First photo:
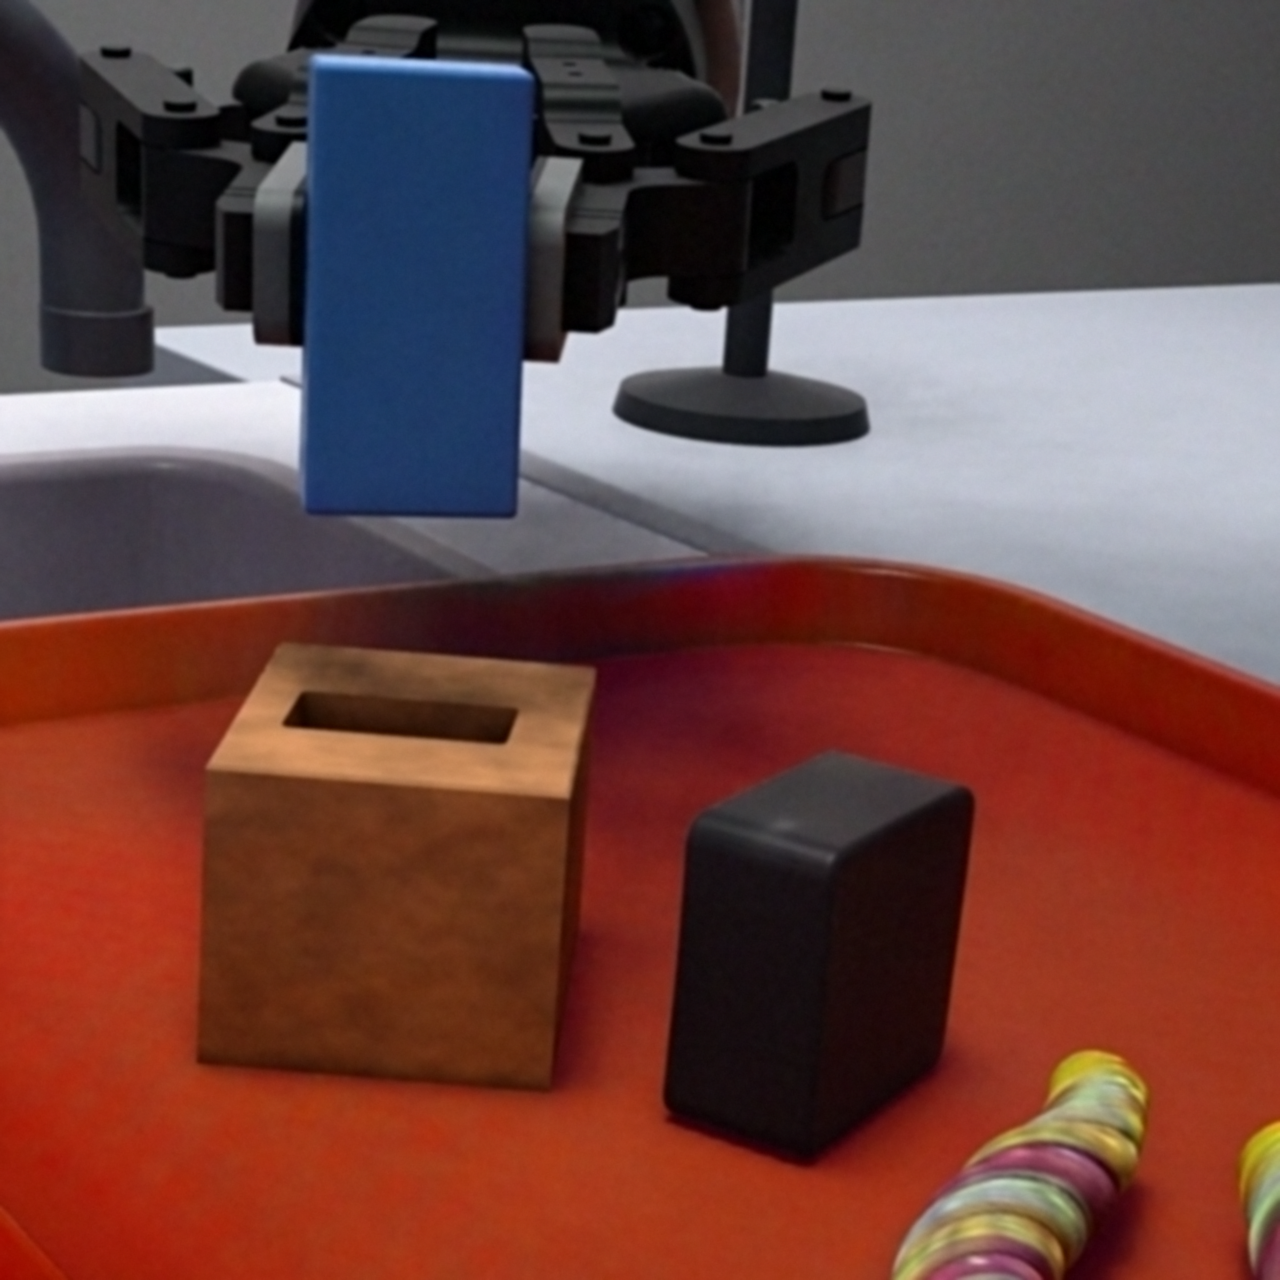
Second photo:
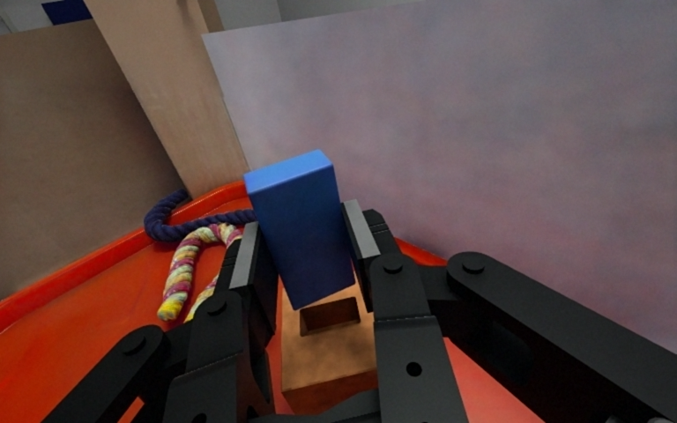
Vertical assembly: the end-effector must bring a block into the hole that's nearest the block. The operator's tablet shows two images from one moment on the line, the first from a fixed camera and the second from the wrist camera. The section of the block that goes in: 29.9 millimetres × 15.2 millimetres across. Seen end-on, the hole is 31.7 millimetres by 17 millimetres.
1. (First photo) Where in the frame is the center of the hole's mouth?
(402, 717)

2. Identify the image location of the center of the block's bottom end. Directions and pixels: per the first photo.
(407, 505)

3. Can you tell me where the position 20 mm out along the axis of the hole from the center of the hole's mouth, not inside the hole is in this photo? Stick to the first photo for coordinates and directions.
(408, 580)

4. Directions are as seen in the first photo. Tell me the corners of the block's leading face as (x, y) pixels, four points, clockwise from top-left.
(296, 490), (504, 495), (520, 521), (304, 517)

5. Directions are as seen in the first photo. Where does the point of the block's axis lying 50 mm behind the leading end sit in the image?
(423, 145)

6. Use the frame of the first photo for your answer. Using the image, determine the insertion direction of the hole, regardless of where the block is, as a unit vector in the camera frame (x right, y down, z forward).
[-0.07, 0.96, 0.28]

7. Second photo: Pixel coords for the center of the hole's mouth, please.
(328, 315)

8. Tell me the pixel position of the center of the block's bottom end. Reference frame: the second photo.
(320, 286)

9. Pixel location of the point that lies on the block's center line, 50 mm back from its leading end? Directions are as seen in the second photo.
(292, 194)

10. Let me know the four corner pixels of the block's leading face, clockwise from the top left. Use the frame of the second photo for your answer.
(286, 288), (344, 263), (357, 284), (294, 312)

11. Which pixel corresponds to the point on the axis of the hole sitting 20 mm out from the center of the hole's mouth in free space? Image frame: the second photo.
(321, 291)

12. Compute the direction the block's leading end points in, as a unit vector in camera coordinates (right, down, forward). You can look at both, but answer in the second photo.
[0.17, 0.80, 0.57]

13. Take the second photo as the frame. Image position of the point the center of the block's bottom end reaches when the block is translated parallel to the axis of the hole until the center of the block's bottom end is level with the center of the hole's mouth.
(332, 324)

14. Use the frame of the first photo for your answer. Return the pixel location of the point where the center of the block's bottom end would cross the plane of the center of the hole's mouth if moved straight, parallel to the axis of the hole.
(397, 704)

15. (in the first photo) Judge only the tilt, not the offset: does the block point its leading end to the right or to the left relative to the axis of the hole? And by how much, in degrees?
0°

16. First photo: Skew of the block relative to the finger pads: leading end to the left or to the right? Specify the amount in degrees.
Left, 1°

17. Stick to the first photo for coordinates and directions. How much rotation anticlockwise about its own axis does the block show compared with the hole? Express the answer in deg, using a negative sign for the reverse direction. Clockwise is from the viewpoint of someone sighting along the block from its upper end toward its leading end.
14

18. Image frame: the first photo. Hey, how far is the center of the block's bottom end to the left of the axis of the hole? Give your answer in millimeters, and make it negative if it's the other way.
0.8

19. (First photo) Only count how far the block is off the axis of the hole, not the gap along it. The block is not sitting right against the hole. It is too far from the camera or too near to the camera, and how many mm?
Too far from the camera, by 5.6 mm.

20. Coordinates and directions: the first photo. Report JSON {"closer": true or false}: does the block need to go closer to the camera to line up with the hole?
{"closer": true}

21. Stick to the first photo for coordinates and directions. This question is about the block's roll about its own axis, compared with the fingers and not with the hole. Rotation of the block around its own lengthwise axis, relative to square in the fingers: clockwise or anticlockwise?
Anticlockwise
